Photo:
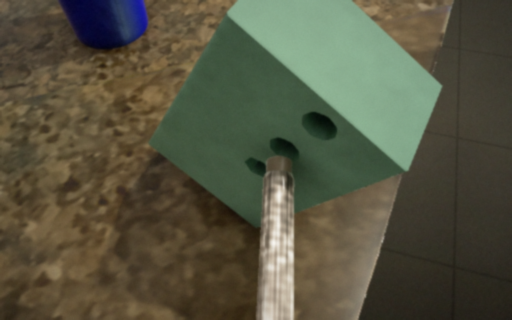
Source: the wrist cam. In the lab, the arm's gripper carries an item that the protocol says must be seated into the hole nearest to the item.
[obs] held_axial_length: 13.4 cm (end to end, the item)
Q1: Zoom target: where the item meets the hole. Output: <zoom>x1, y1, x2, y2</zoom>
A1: <zoom>210, 100, 360, 250</zoom>
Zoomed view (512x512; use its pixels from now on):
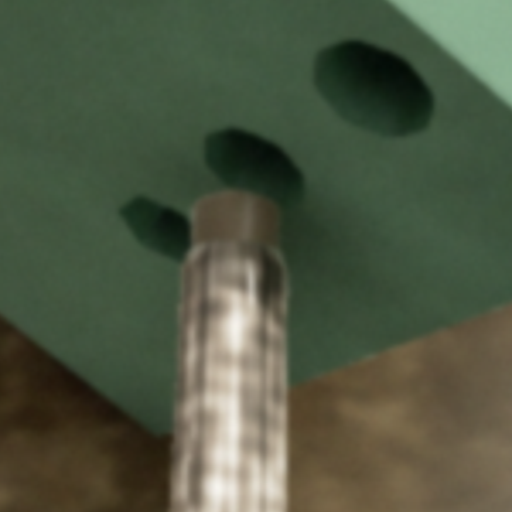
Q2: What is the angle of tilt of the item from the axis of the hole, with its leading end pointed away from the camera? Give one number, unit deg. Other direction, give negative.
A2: -7
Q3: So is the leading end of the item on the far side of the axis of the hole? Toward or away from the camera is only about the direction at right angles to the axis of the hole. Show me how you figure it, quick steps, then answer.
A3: Leading end at (236,199), hole at (253,169)
Gap along the axis ≈ 2.9 mm
Pushed straight in, it lands at (249,178)
Its miss has a component of 9.9 px away from the camera
Scale that way ≈ 5.48 px/mm
Offset = 9.9 / 5.48 = 1.8 mm
=> Yes
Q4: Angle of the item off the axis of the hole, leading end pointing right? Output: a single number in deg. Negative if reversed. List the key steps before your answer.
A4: Leading end at (236,199)
20 mm back along its center line: (230,397)
If it were straight, that would be at (137,356)
The difference has a component of 102.4 px right
At about 10.8 px/mm, that's 102.4 / 10.8 = 9.5 mm
Its rear end leans asin(9.5 / 20) = 28° that way, so its leading end points left
=> -28
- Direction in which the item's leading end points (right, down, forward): [0.05, -0.93, 0.36]
